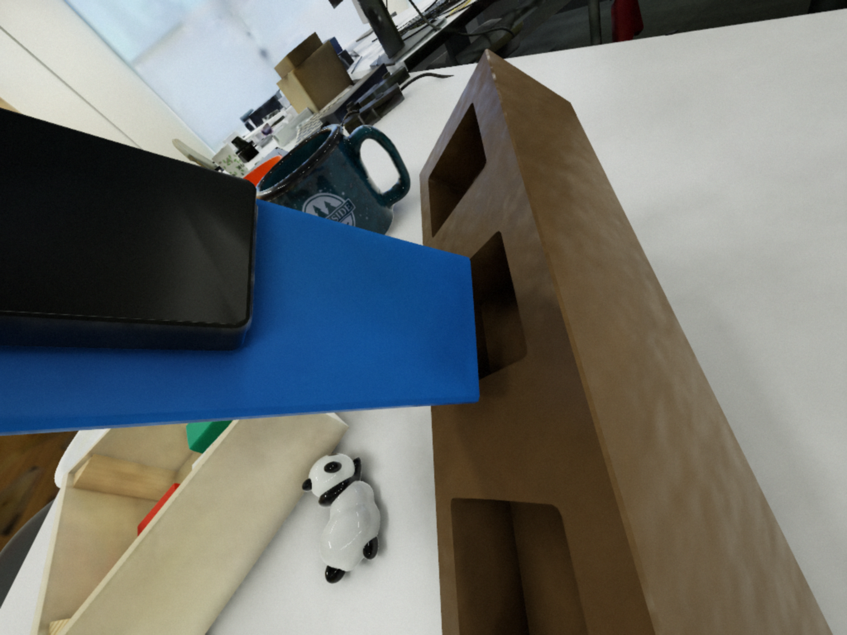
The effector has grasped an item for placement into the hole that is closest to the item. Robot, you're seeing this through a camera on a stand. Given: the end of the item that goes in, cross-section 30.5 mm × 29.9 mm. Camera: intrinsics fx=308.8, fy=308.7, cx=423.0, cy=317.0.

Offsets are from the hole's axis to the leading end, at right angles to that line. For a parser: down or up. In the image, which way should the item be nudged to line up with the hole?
up
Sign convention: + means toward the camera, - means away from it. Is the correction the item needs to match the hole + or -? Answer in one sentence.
The correction is -.
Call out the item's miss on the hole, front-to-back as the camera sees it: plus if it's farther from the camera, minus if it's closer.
-4.2 mm
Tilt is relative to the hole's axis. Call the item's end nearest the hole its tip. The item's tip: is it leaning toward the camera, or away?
away
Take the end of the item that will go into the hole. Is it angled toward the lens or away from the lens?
Away from the lens
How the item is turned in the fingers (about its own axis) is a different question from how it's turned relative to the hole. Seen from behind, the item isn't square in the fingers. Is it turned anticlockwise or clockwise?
clockwise
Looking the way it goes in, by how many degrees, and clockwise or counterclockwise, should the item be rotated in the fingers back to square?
It should be rotated 15° counterclockwise back to square.
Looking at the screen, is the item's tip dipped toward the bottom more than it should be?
No
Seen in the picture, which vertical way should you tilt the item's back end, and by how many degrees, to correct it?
Up, 4°
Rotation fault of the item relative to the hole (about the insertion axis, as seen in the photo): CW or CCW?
CW
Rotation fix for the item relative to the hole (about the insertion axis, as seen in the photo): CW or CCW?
CCW
